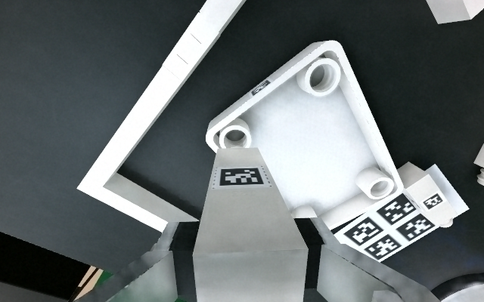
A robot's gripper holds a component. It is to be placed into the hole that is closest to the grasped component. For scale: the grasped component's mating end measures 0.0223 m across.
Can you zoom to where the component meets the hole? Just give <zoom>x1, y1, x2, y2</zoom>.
<zoom>150, 110, 280, 240</zoom>
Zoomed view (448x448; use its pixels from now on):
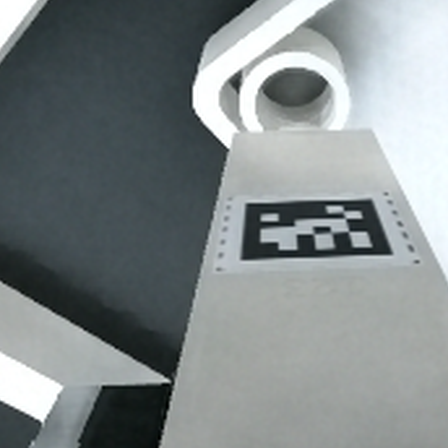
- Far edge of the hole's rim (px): [298, 142]
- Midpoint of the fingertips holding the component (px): [327, 427]
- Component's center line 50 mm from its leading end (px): [309, 242]
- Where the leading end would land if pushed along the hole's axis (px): [296, 111]
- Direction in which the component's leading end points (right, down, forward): [-0.06, -0.28, 0.96]
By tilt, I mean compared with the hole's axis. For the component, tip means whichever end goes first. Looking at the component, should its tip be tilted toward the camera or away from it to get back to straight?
toward
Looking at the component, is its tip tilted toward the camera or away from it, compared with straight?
away
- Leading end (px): [300, 159]
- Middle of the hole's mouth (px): [295, 105]
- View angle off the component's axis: 18°
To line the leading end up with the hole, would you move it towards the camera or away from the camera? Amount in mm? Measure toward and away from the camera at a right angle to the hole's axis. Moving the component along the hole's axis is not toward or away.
Towards, 1.8 mm
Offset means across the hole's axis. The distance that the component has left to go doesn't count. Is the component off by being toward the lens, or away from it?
Away from the lens, 1.8 mm.
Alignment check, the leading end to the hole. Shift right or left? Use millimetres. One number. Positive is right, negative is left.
-0.2
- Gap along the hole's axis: 30.4 mm
